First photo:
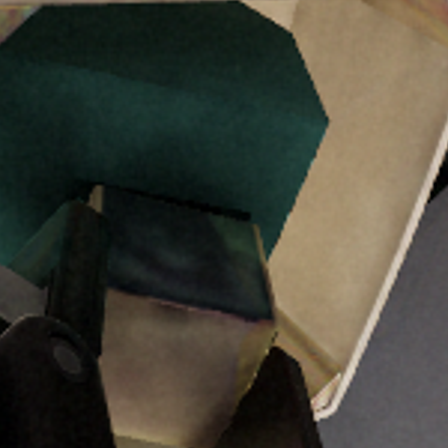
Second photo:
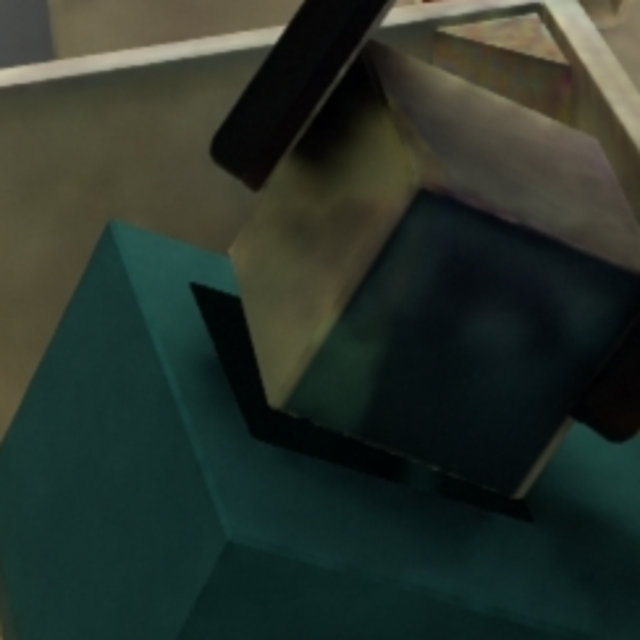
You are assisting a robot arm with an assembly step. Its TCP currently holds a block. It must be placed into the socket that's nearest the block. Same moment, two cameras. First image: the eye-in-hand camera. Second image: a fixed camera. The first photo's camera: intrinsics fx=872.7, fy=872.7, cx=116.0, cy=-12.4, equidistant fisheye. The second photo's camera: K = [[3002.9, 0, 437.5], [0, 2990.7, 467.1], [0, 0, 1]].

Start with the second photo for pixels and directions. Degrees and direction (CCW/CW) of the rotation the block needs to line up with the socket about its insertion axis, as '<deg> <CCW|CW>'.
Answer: 2 CCW

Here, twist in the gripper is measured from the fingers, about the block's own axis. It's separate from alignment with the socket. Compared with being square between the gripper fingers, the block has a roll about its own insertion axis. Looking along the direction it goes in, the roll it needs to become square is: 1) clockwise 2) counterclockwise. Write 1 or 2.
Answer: 1

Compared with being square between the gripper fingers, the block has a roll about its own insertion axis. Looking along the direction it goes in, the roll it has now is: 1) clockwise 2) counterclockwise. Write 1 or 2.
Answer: 2

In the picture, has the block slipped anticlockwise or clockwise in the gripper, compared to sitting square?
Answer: anticlockwise

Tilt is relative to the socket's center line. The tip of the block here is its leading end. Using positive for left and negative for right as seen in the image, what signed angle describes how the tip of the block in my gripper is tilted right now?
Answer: 4°

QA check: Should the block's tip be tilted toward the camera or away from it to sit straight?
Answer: The tip should be tilted 3° toward the camera.

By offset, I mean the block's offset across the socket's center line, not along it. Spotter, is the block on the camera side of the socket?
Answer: Yes

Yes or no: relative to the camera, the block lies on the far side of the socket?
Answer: No
